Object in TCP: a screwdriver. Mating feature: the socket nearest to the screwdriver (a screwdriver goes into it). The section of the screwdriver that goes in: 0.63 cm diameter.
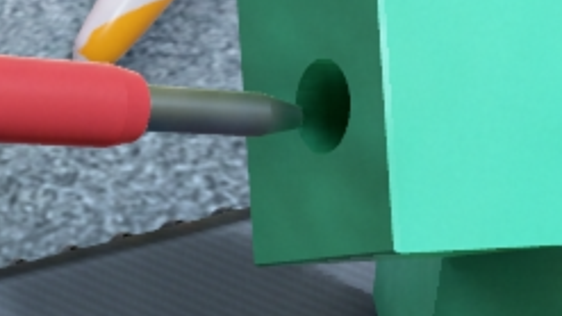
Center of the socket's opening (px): (322, 106)
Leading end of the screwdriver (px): (296, 117)
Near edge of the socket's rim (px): (350, 106)
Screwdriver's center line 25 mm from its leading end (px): (38, 101)
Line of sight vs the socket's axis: 55°
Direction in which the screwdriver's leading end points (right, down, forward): [0.83, -0.02, 0.55]
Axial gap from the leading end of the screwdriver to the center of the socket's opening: 4.6 mm
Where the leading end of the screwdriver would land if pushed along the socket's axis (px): (341, 117)
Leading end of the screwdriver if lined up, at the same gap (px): (278, 106)
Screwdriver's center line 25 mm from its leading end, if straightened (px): (28, 117)
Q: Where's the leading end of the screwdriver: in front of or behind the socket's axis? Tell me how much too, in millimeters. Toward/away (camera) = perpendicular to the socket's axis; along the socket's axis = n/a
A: In front, 2.8 mm
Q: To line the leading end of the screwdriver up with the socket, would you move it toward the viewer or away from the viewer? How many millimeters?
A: Away, 2.8 mm
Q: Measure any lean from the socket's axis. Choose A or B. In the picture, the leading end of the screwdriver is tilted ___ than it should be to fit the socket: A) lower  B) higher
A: A
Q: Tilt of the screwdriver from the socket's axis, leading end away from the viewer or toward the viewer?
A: Away
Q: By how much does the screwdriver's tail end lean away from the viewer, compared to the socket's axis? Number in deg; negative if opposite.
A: -4
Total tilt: 5°
